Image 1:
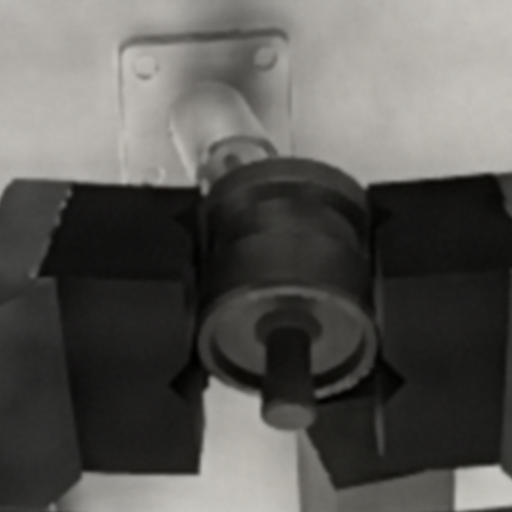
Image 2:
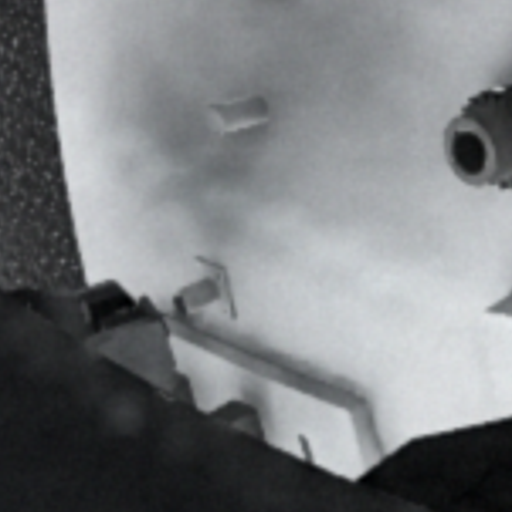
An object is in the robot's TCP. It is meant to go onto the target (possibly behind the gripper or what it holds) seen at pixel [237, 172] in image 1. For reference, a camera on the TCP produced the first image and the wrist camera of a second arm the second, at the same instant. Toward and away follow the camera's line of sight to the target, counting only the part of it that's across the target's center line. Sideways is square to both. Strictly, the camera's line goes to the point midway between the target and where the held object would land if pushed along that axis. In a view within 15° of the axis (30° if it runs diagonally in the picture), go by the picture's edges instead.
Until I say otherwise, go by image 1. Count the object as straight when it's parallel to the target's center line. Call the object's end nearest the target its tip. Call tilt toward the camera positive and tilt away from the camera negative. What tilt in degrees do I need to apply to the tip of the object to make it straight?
-8°
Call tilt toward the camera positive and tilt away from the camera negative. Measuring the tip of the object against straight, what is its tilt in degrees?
+8°
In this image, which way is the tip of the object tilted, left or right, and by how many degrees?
Right, 18 degrees
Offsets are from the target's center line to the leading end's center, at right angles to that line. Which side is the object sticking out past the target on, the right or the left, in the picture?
right
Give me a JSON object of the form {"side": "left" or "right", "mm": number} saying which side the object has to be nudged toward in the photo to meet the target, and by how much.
{"side": "left", "mm": 1.7}
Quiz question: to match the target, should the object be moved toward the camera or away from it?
Toward it
